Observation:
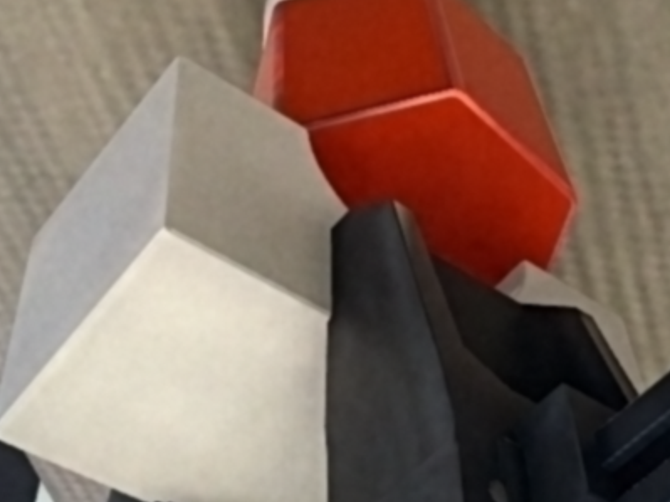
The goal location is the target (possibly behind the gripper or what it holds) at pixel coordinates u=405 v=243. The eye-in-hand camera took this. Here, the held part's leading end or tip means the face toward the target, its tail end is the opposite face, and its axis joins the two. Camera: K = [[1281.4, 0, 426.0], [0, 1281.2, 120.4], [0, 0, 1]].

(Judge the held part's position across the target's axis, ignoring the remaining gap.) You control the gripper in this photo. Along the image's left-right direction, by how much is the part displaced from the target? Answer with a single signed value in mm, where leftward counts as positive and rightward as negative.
+8 mm
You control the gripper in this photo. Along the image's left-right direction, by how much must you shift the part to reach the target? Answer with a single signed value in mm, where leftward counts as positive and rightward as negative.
-8 mm
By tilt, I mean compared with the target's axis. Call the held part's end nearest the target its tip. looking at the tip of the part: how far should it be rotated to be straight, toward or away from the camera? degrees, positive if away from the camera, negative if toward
+5°
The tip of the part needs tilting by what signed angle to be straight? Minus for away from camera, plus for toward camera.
-5°
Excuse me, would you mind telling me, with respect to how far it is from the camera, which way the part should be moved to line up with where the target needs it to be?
Farther from the camera
